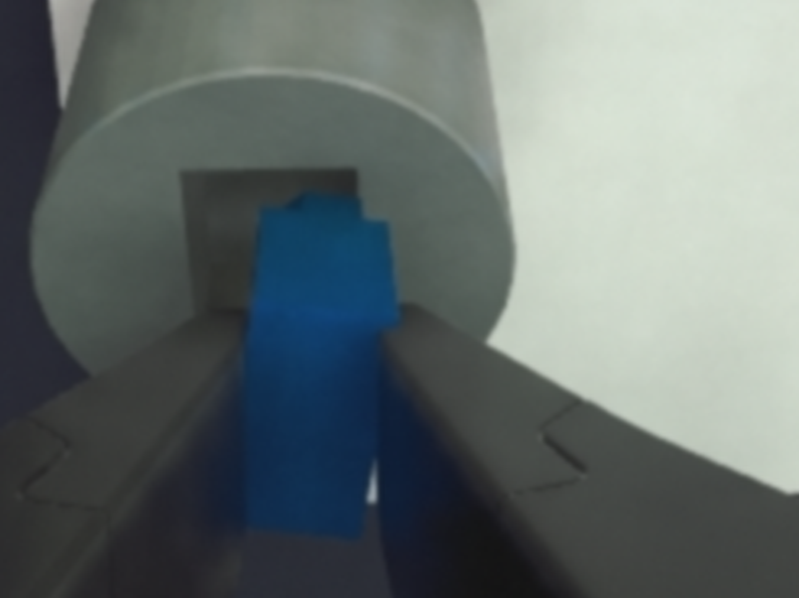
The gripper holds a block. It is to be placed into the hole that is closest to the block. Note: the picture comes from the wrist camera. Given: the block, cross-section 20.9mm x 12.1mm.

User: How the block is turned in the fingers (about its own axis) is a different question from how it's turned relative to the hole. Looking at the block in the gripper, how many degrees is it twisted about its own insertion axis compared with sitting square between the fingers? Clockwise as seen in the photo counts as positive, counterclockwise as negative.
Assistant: 9°
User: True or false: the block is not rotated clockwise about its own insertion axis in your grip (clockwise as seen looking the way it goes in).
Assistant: False
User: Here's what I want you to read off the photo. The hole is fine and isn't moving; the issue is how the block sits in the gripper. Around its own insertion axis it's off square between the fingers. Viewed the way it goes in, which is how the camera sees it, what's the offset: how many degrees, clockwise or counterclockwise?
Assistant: 9 degrees clockwise
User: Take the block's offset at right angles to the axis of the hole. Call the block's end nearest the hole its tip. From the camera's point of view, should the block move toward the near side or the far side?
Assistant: Toward the far side.
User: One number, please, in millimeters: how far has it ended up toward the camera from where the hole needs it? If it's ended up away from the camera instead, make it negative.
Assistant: +2.7 mm
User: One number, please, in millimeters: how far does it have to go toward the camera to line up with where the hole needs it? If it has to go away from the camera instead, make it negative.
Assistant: -2.7 mm
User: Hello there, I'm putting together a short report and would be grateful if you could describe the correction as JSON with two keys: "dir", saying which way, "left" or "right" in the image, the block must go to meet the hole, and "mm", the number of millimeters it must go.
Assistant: {"dir": "left", "mm": 3.6}
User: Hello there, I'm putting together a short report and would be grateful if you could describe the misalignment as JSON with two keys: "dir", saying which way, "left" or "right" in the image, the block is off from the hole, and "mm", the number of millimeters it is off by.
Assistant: {"dir": "right", "mm": 3.6}
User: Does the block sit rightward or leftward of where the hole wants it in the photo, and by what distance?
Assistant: Rightward, 3.6 mm
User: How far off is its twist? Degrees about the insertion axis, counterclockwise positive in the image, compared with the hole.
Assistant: -10
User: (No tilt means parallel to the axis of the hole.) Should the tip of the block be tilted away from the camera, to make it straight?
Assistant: No
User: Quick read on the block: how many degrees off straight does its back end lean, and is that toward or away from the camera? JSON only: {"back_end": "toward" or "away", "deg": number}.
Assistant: {"back_end": "toward", "deg": 15}
